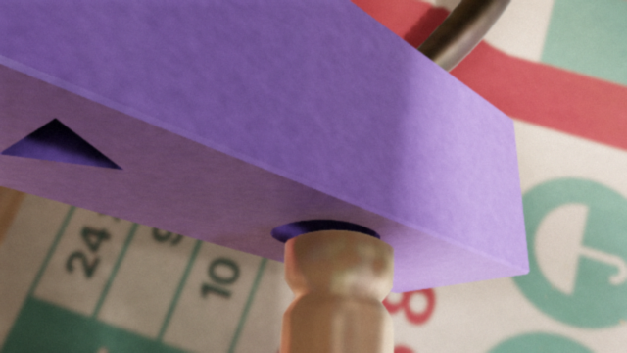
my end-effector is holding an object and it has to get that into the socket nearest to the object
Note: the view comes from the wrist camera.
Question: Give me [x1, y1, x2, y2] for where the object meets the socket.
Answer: [190, 93, 450, 353]
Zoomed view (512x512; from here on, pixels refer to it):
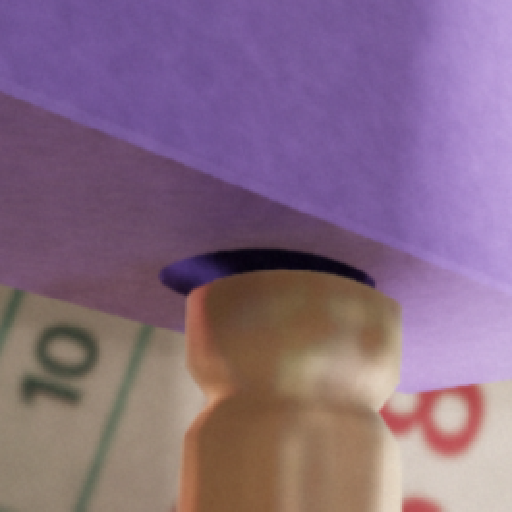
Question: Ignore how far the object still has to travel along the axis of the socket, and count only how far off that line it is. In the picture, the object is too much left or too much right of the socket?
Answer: Too much right
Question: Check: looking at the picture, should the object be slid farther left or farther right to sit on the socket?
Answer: Farther left
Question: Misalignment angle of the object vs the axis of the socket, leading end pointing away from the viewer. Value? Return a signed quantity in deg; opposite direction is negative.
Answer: 0
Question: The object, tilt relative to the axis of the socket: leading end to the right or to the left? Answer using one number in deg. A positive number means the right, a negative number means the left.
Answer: 1
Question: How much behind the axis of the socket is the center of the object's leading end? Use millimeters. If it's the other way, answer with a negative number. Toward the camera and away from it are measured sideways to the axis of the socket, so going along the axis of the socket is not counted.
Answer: -3
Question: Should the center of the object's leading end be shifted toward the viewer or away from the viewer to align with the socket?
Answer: away
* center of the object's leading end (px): (296, 298)
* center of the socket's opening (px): (267, 282)
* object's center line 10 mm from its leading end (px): (291, 445)
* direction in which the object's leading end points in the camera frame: [0.04, -0.93, 0.37]
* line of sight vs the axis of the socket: 74 degrees
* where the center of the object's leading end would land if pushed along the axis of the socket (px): (296, 272)
